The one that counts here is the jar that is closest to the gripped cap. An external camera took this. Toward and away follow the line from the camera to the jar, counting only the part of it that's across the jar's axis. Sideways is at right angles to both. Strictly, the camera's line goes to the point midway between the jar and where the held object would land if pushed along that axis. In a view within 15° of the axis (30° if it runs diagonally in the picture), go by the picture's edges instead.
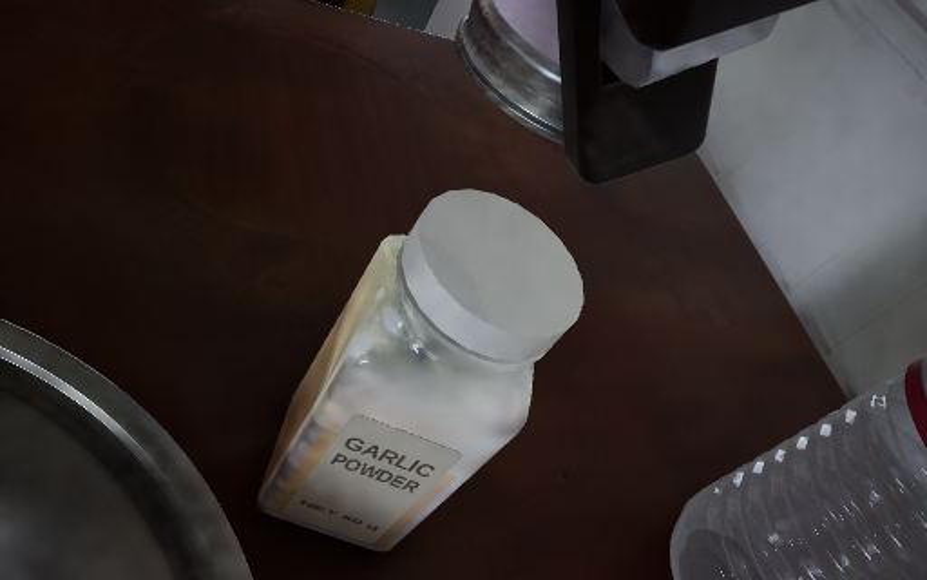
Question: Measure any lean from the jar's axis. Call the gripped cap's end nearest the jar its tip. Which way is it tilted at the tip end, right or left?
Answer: right
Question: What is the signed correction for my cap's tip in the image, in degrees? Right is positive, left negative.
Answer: -6°
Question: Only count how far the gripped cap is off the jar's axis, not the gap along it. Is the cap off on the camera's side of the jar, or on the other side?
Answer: the other side
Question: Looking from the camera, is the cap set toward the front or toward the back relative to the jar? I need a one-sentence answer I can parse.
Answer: It is set toward the back.
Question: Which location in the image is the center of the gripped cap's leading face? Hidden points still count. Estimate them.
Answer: [567, 81]
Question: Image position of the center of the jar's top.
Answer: [504, 258]
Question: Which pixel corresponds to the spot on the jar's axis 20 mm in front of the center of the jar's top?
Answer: [557, 191]
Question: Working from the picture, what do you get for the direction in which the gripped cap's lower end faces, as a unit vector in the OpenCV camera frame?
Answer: [-0.35, 0.64, 0.68]
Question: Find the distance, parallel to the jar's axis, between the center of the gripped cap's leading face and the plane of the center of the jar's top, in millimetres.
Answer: 34 mm
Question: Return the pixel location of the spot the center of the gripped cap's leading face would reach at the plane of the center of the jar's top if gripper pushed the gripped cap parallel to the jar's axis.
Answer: [480, 207]
